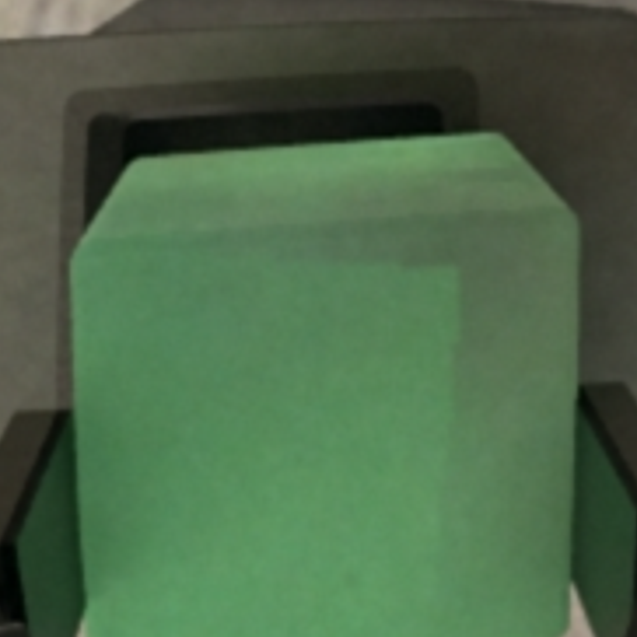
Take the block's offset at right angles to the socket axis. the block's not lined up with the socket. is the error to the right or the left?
to the right
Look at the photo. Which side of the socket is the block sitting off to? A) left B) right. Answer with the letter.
B
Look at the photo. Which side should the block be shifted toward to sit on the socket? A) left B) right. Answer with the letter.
A
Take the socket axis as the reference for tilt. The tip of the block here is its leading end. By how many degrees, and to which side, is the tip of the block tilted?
4.0° to the left
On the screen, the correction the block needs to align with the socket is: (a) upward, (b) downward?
(a) upward
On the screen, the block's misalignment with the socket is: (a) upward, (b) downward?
(b) downward
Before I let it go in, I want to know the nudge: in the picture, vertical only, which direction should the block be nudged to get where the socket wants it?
Up
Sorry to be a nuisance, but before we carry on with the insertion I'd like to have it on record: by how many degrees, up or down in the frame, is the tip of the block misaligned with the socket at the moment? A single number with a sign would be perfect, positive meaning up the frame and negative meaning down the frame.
+11.2°
